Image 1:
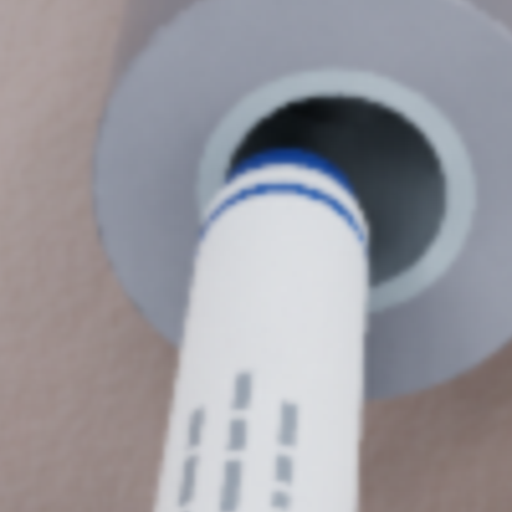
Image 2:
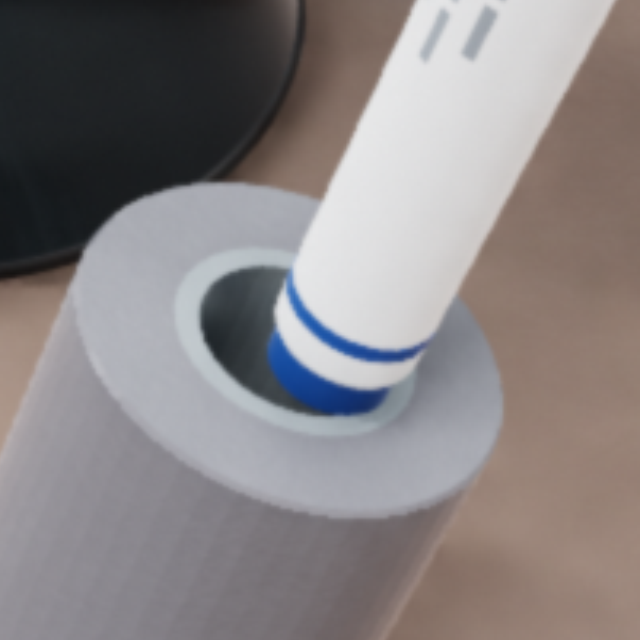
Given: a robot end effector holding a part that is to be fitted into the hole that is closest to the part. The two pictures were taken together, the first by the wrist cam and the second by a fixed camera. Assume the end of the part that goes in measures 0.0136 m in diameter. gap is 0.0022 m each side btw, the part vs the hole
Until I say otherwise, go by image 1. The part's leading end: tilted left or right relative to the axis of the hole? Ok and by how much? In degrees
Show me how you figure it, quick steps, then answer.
Leading end at [287, 209]
30 mm back along its center line: [267, 397]
If it were straight, that would be at [270, 400]
The difference has a component of 2.9 px left
At about 13.61 px/mm, that's 2.9 / 13.61 = 0.2 mm
Its rear end leans asin(0.2 / 30) = 0° that way
Final answer: 0°
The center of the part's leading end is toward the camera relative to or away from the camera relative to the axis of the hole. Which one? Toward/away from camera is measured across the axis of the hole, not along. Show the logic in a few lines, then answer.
Image 1: leading end at [287, 209], hole at [335, 194]
Image 2: leading end at [327, 370], hole at [297, 339]
Let g be the gap along the axis, d the offset away from image 1's camera, and s the offset to the right in image 1
s ≈ -3.8 mm
In image 1 it looks 1.4 mm out along the axis: 0.46 g + 0.89 d + 0.01 s = 1.4
In image 2 it looks -1.2 mm out along the axis: 0.76 g + 0.4 d + 0.52 s = -1.2
Solving: g = 0.2 mm, d = 1.5 mm
Final answer: away
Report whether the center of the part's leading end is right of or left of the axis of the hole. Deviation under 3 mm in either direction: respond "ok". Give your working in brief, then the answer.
Leading end at [287, 209], hole at [335, 194]
Gap along the axis ≈ 0.2 mm
Pushed straight in, it lands at [288, 208]
Its miss has a component of 46.6 px left
Scale that way ≈ 12.3 px/mm
Offset = 46.6 / 12.3 = 3.8 mm
Final answer: left
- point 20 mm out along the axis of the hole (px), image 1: [327, 316]
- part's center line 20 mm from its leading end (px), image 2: [408, 210]
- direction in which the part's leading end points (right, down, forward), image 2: [-0.41, 0.65, 0.64]
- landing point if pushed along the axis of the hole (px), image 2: [326, 371]
